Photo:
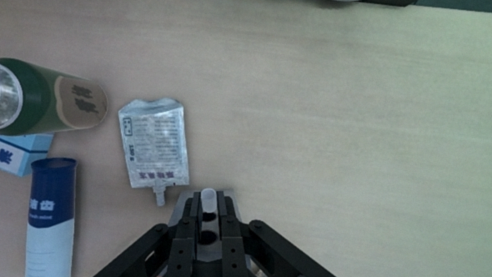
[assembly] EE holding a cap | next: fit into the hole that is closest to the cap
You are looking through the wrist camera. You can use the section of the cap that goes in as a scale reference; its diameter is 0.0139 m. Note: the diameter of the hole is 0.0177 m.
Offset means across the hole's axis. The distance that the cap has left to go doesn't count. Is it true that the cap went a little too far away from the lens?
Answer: No

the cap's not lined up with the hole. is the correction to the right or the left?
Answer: to the left

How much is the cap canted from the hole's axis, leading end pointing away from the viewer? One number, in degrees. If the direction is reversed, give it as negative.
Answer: 24

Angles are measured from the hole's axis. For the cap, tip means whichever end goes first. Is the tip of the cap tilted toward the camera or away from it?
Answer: away
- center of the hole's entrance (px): (207, 216)
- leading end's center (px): (209, 207)
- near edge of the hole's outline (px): (207, 221)
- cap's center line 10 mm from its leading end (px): (208, 199)
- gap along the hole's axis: 13.6 mm
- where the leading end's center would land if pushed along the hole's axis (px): (210, 221)
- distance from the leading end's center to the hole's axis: 9.2 mm
